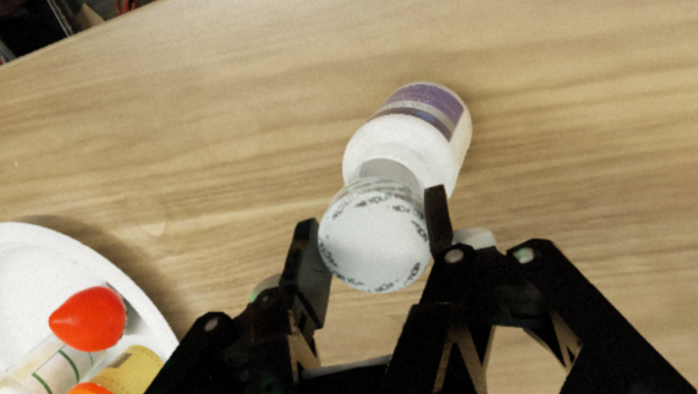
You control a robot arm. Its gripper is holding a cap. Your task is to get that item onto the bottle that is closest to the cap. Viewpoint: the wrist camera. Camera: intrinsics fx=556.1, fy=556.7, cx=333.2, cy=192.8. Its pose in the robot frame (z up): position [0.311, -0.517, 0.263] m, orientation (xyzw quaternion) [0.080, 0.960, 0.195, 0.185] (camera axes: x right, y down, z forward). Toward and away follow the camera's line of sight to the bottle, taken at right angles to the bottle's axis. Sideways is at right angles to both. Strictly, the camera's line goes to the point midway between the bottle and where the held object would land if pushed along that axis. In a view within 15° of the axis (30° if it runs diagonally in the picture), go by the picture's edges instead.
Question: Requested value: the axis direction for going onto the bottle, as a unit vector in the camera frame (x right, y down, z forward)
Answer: [0.32, -0.40, 0.86]

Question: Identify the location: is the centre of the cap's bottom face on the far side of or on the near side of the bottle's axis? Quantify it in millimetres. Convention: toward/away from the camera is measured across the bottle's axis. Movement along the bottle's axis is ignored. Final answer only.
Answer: Far side, 10 mm

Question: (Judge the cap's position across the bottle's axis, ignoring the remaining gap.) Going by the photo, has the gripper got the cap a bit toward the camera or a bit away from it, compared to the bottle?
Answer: A bit away from the camera, 10 mm.

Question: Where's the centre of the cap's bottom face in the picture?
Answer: (378, 224)

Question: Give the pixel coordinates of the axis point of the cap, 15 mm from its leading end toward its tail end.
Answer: (374, 242)

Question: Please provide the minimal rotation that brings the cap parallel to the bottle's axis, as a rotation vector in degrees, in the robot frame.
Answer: [-1, 9, 0]

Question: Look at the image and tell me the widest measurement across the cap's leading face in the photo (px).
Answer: 106 px

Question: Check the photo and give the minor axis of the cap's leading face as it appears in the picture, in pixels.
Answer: 94 px

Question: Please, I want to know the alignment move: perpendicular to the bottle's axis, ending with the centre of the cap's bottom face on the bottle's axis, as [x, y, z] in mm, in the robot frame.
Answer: [-3.1, -10.2, 0.0]

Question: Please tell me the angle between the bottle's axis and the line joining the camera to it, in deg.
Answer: 28°

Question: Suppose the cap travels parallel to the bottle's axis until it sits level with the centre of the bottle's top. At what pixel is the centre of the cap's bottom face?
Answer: (381, 219)

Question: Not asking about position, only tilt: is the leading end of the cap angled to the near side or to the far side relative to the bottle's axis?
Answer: Far side

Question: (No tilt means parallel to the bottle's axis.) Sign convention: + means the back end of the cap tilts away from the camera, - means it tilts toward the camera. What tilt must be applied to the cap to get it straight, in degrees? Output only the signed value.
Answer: +6

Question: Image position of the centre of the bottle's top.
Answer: (384, 194)

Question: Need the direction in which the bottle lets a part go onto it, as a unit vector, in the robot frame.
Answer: [0.00, 0.00, -1.00]

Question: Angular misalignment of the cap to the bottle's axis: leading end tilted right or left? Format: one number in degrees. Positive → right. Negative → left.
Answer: -6

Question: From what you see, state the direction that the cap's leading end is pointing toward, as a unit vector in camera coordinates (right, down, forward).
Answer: [0.18, -0.37, 0.91]

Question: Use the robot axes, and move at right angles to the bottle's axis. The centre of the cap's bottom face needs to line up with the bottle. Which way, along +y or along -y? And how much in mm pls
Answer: -y, 10 mm

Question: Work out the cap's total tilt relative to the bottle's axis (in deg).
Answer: 9°
